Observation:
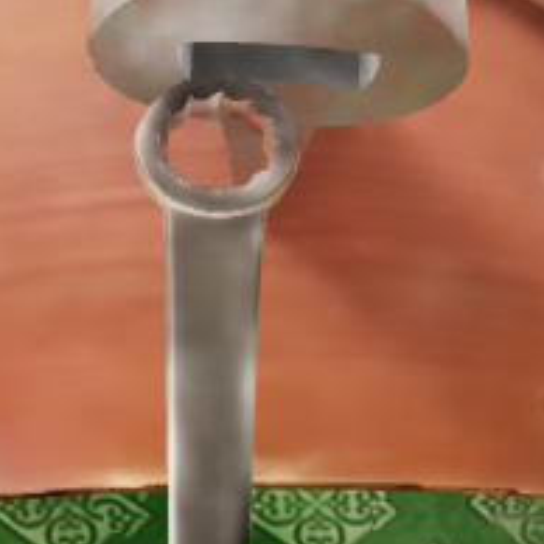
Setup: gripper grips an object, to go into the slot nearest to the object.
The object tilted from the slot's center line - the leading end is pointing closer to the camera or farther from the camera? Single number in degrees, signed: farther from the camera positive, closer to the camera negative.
-1
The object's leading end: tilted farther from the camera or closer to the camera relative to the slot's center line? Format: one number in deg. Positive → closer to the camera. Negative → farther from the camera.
+1
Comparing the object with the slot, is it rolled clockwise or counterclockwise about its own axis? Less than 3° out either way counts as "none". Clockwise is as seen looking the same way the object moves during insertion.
clockwise
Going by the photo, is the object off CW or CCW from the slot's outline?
It's off 5° CW.
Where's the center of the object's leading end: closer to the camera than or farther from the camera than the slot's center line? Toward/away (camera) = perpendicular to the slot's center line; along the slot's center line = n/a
farther
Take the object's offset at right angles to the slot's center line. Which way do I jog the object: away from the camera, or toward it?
toward
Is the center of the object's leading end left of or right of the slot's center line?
left
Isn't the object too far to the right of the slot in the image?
No
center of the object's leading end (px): (218, 83)
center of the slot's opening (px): (277, 63)
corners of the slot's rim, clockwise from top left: (174, 42), (384, 55), (366, 90), (181, 79)
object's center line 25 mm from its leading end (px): (213, 260)
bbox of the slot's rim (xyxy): [174, 42, 384, 90]
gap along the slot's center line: 2.1 mm
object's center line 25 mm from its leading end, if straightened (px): (211, 259)
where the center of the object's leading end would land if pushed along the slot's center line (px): (219, 70)
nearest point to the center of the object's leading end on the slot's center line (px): (277, 77)
